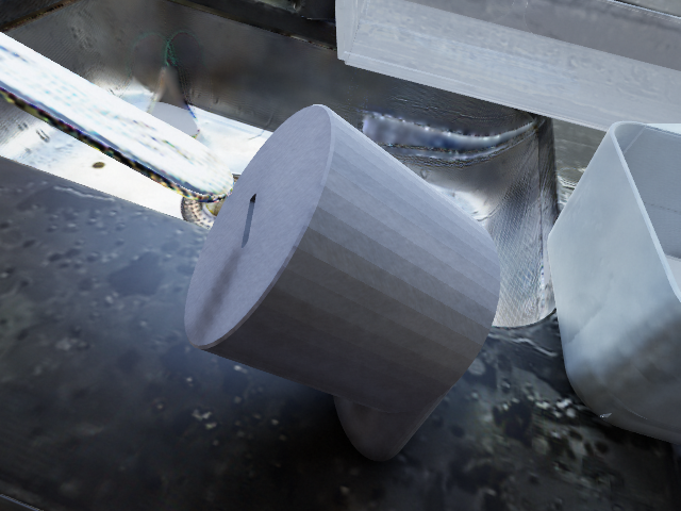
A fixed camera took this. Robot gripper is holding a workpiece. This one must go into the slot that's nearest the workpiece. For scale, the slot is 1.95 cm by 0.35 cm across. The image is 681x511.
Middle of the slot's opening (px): (249, 219)
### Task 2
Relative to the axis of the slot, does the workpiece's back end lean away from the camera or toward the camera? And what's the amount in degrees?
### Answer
Away, 5 degrees
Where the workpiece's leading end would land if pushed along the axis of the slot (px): (259, 205)
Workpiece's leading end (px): (232, 190)
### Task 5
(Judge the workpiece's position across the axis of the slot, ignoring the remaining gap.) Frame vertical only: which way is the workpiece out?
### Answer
Toward the top
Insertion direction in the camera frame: [0.76, 0.42, 0.49]
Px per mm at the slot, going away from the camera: 1.1
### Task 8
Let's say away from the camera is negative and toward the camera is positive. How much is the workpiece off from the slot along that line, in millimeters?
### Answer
+2 mm
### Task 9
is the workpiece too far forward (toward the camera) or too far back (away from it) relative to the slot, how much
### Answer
too far forward, 2 mm
